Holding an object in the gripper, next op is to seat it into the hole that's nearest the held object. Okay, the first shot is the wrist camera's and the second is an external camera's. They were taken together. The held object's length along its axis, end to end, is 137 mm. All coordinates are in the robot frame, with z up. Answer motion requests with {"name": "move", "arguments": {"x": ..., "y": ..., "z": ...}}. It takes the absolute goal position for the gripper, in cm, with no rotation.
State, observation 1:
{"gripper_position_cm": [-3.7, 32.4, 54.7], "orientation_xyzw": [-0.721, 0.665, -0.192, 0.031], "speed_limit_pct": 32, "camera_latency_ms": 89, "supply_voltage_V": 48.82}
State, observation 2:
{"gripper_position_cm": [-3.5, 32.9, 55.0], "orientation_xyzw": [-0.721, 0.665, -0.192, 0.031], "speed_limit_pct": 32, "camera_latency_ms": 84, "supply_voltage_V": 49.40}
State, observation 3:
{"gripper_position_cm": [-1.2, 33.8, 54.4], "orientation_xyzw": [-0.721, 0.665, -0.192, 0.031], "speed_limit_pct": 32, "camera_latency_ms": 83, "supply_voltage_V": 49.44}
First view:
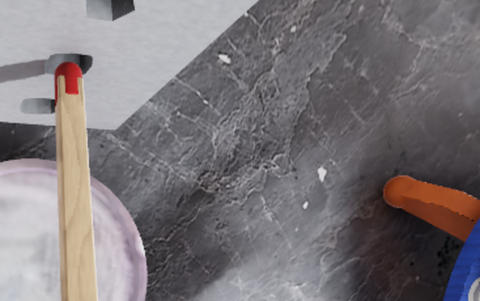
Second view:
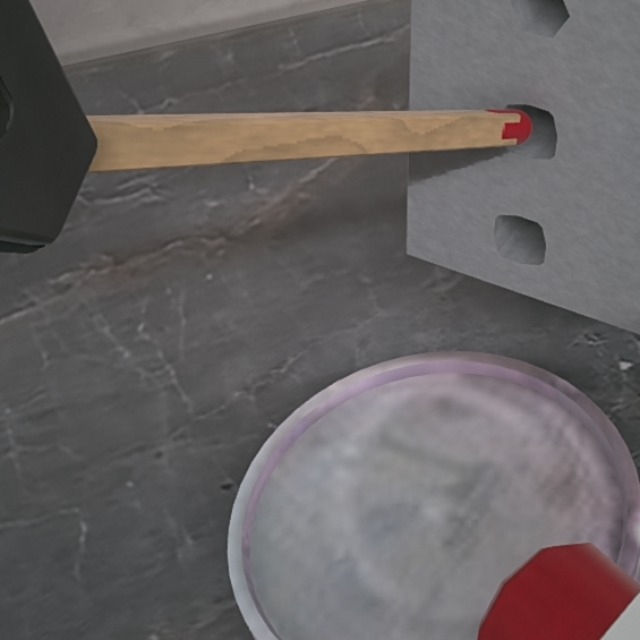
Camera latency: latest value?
83 ms
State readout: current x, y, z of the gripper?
[-1.2, 33.8, 54.4]
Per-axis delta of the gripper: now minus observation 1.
[2.5, 1.4, -0.3]
